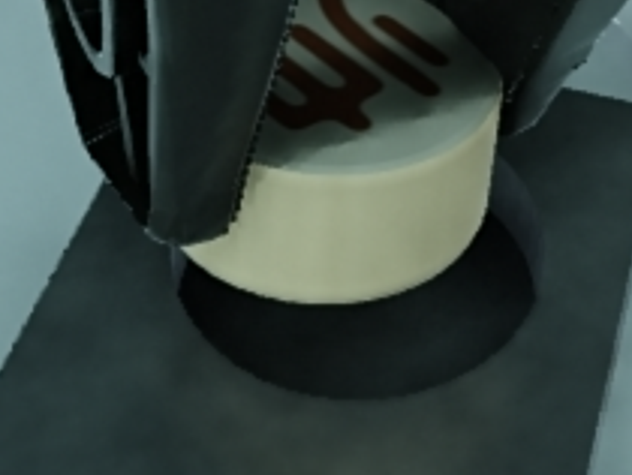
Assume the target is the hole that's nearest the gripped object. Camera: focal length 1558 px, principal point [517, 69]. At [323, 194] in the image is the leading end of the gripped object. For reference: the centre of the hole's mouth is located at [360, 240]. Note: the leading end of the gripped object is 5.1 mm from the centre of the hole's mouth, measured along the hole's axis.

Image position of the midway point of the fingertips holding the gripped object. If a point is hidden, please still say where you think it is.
[321, 133]
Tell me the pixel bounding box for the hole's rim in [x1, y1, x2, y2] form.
[171, 105, 545, 399]
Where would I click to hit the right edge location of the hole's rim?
[545, 240]
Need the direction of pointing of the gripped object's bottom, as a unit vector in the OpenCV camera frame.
[-0.11, 0.80, 0.59]
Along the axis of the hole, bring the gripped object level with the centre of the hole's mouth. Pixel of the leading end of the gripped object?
[323, 235]
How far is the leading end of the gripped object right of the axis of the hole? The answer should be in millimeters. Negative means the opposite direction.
-2.9
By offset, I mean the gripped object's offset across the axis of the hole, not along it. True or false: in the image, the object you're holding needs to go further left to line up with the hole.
False
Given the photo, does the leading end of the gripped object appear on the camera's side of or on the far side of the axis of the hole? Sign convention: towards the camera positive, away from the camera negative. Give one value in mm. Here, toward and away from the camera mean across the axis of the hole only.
-0.4
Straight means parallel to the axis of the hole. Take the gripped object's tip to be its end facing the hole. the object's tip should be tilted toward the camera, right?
no
